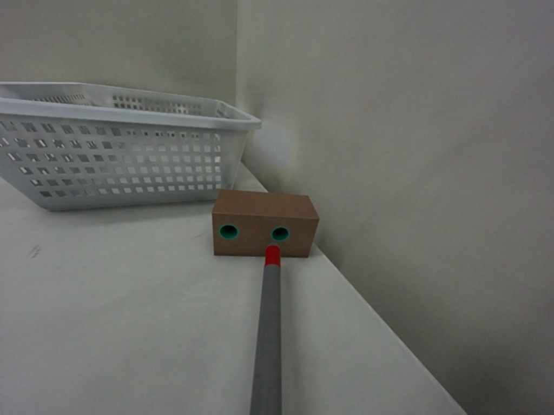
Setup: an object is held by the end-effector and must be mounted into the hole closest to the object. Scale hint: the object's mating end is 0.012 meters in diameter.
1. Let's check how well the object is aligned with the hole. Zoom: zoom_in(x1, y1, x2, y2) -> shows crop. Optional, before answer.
zoom_in(210, 200, 310, 300)
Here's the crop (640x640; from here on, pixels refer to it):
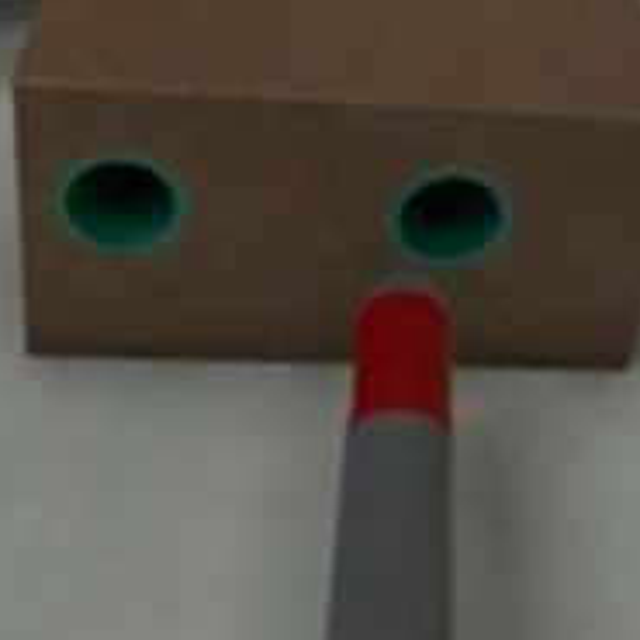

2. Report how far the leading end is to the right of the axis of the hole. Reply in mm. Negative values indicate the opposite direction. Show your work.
Leading end at (405,291), hole at (450,219)
Gap along the axis ≈ 14.3 mm
Pushed straight in, it lands at (397,219)
Its miss has a component of 52.3 px to the left
Scale that way ≈ 7.29 px/mm
Offset = 52.3 / 7.29 = 7.2 mm
Answer: -7.2

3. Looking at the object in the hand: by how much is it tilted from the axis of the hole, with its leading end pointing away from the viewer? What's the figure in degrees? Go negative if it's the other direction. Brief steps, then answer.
Leading end at (405,291)
30 mm back along its center line: (397,474)
If it were straight, that would be at (427,487)
The difference has a component of 14.9 px toward the viewer
At about 6.35 px/mm, that's 14.9 / 6.35 = 2.3 mm
Its tail end leans asin(2.3 / 30) = 4° that way, so its leading end points away from the viewer
Answer: 4

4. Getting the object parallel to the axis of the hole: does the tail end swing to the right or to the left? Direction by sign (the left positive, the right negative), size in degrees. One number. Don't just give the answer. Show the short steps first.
Leading end at (405,291)
30 mm back along its center line: (397,474)
If it were straight, that would be at (427,487)
The difference has a component of 27.5 px to the left
At about 9.52 px/mm, that's 27.5 / 9.52 = 2.9 mm
Its tail end leans asin(2.9 / 30) = 6° that way, so its leading end points to the right
Answer: -6

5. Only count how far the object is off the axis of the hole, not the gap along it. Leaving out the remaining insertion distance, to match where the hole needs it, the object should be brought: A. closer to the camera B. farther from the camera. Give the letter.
B

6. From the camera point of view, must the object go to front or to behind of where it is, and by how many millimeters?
To behind, 1.2 mm
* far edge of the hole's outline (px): (455,258)
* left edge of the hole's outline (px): (399,226)
